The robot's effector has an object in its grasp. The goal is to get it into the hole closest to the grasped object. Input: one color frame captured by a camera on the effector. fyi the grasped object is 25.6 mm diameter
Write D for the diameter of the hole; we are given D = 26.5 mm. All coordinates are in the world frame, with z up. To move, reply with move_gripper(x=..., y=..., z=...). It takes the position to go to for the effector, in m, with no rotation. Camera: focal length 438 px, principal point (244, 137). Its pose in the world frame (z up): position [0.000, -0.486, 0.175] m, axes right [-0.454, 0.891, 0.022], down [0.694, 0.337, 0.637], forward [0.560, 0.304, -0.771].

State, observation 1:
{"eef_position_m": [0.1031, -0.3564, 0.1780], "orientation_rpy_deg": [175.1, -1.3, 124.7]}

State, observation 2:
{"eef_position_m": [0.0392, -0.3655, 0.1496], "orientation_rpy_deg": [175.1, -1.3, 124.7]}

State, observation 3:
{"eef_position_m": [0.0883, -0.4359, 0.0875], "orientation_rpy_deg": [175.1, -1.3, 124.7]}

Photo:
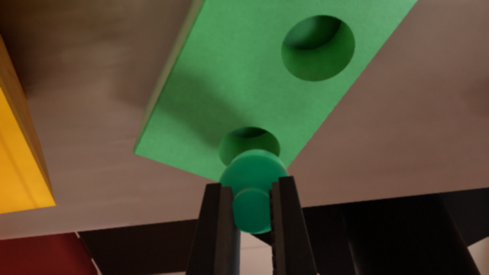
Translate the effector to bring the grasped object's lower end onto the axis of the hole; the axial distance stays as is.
move_gripper(x=0.0941, y=-0.4355, z=0.0875)
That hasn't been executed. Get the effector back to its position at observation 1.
move_gripper(x=0.1031, y=-0.3564, z=0.1780)
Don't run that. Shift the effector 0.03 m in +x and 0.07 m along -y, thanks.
move_gripper(x=0.1183, y=-0.5059, z=0.0875)
